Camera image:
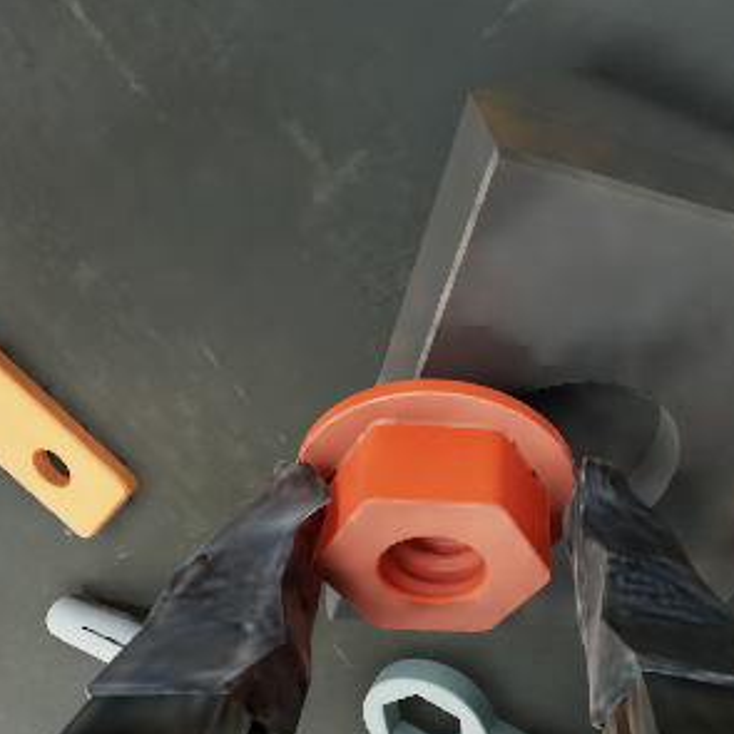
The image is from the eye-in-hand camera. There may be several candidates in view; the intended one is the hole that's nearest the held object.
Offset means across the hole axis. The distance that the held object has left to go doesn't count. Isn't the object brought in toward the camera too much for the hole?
Yes
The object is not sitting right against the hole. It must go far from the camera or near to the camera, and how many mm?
Far from the camera, by 17.5 mm.
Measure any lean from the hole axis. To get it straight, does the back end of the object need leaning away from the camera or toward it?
Away from the camera
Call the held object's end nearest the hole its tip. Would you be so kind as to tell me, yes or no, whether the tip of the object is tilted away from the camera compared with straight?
Yes
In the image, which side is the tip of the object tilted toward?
Right
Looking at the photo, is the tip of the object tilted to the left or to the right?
To the right.
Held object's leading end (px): [438, 484]
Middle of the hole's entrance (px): [558, 481]
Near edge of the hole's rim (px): [538, 390]
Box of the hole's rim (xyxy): [433, 382, 679, 561]
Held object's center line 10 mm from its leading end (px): [434, 548]
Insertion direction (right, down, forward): [-0.21, -0.73, 0.65]
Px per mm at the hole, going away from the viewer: 4.4
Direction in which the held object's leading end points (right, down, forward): [0.00, -0.75, 0.66]
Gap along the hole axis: 0.0097 m
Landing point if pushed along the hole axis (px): [426, 432]
